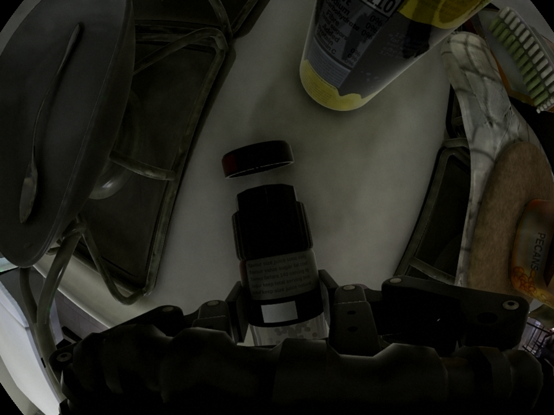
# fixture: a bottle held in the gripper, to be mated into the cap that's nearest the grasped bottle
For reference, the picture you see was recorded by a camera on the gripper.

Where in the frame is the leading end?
[265, 194]
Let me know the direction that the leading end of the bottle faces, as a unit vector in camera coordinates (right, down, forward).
[-0.17, -0.96, 0.22]
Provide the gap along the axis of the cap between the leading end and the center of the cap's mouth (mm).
15 mm
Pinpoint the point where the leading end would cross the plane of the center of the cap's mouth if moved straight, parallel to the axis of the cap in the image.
[259, 170]
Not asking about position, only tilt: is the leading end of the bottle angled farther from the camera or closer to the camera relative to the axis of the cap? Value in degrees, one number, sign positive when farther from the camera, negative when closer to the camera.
19
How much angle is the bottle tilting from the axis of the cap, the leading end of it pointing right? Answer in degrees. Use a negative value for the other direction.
4
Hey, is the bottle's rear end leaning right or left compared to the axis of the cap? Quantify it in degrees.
Left, 4°
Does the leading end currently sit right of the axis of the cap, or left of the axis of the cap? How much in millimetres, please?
0 mm
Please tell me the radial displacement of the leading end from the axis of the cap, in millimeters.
1 mm
